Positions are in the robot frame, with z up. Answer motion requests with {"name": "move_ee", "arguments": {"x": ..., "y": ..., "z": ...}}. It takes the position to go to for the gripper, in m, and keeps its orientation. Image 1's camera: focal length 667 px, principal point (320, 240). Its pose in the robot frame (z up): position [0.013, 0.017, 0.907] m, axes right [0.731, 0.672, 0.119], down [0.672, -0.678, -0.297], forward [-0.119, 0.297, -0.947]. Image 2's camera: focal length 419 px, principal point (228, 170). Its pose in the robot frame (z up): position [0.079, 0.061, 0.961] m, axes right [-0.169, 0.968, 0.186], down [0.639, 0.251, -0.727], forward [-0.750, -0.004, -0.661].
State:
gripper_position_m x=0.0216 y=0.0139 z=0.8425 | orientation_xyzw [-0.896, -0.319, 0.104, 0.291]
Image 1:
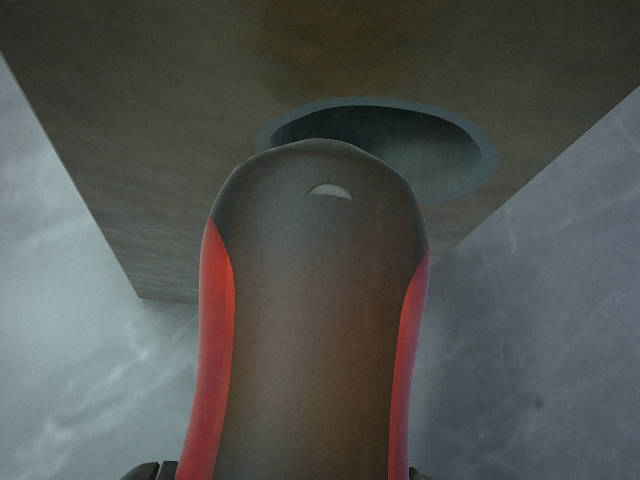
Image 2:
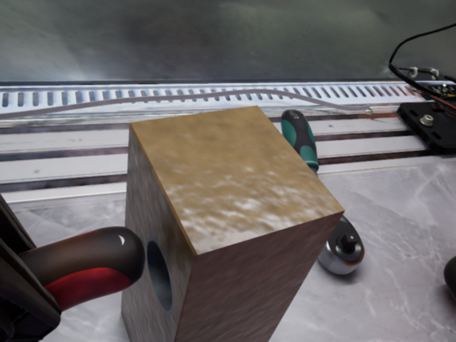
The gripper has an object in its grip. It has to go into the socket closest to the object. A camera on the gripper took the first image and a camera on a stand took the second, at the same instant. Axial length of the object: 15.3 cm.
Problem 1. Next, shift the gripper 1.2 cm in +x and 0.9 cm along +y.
{"name": "move_ee", "arguments": {"x": 0.0336, "y": 0.0229, "z": 0.8425}}

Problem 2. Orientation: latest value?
[-0.896, -0.319, 0.104, 0.291]
